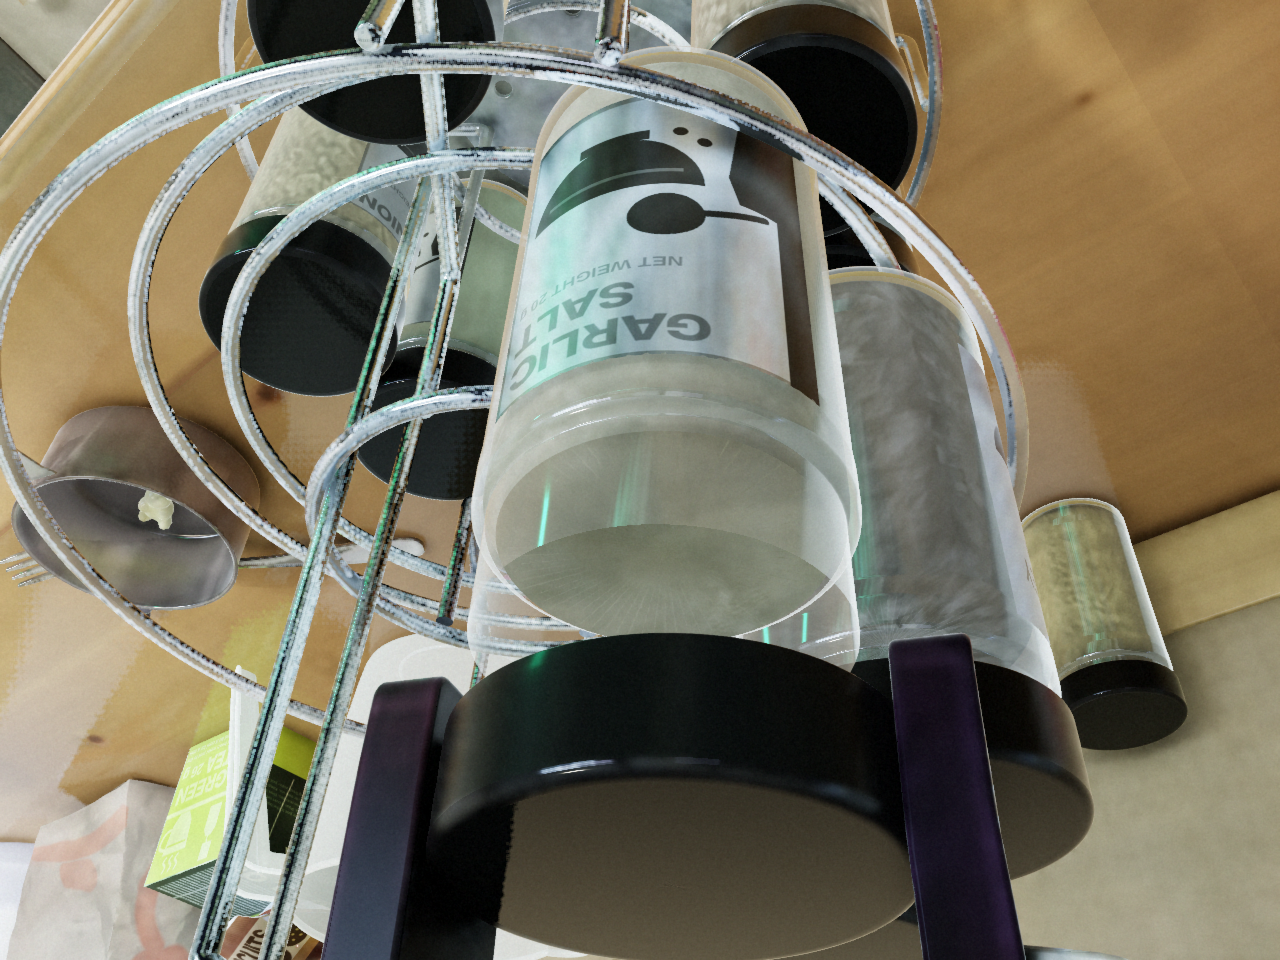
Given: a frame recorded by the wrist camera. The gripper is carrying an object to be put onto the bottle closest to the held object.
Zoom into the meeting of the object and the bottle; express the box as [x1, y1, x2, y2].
[230, 190, 1000, 960]
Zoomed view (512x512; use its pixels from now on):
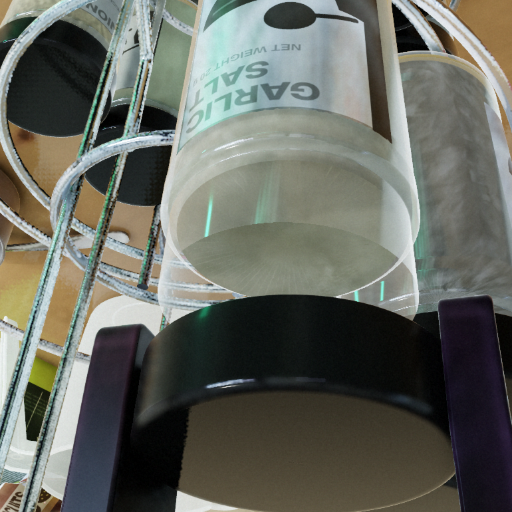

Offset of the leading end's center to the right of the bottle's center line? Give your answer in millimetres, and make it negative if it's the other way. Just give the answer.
2

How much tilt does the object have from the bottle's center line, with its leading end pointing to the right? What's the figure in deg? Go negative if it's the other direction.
0

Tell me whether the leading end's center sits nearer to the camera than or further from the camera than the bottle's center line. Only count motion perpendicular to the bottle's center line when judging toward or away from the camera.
further

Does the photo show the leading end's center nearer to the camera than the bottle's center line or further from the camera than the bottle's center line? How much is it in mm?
further, 2 mm
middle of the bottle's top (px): [288, 240]
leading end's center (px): [297, 378]
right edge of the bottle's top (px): [402, 243]
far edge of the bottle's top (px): [287, 302]
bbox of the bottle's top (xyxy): [176, 161, 402, 302]
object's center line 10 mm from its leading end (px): [295, 445]
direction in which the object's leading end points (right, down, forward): [0.04, -0.75, 0.66]
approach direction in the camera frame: [0.04, -0.75, 0.66]
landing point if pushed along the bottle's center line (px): [299, 247]
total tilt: 0°
